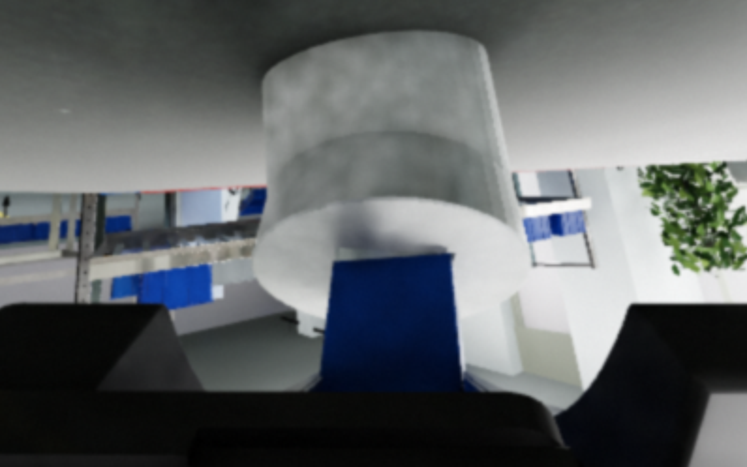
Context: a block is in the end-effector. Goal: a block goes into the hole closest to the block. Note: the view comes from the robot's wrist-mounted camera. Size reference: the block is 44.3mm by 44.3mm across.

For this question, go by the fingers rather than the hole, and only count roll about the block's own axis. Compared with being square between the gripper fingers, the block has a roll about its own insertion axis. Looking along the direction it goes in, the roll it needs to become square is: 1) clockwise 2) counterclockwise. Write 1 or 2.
1
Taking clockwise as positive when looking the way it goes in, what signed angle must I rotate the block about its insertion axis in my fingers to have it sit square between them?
10.1°
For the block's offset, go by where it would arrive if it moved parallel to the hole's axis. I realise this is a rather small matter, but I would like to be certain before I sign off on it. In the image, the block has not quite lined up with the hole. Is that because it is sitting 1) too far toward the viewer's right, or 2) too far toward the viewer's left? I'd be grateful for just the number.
1
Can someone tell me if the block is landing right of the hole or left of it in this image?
It's landing right of it.
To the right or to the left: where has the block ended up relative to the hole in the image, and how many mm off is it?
To the right, 3.5 mm
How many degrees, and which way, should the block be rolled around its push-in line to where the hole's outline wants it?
14.2° clockwise.
